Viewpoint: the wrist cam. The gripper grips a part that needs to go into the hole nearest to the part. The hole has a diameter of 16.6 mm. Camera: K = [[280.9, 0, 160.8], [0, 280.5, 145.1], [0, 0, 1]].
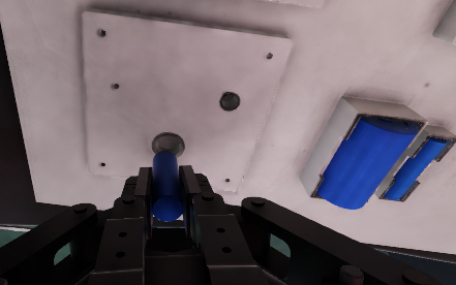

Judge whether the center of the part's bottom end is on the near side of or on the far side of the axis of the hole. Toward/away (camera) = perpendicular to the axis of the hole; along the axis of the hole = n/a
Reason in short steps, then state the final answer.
Leading end at [164, 161], hole at [168, 146]
Gap along the axis ≈ 10.7 mm
Pushed straight in, it lands at [165, 151]
Its miss has a component of 5.9 px to the far side
Scale that way ≈ 1.21 px/mm
Offset = 5.9 / 1.21 = 4.9 mm
Answer: Far side

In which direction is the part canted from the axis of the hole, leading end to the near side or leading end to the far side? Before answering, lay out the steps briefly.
If it were straight, the part would be seen about 38° from end-on
It's seen about 28° from end-on
Its rear end leans 38 - 28 = 10° to the near side, so its leading end points to the far side
Answer: Far side

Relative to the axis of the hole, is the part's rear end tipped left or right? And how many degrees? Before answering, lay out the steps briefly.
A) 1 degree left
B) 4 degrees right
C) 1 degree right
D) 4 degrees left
Leading end at [164, 161]
30 mm back along its center line: [166, 187]
If it were straight, that would be at [162, 194]
The difference has a component of 3.7 px right
At about 1.8 px/mm, that's 3.7 / 1.8 = 2.1 mm
Its rear end leans asin(2.1 / 30) = 4° that way, so its leading end points left
Answer: B

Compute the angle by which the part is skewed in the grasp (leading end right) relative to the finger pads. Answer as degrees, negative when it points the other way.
0

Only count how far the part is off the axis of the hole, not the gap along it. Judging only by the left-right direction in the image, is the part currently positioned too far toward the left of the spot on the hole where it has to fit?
Yes

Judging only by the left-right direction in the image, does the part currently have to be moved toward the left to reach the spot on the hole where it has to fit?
No

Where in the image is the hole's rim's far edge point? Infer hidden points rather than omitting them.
[167, 156]

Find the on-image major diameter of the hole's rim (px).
25

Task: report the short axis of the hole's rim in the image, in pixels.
21

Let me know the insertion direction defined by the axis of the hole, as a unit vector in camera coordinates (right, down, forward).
[0.06, -0.57, 0.82]

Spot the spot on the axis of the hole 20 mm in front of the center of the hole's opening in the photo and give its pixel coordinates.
[166, 164]

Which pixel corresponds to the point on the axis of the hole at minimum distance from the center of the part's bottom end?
[167, 155]

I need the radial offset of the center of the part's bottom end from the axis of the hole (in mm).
5.1
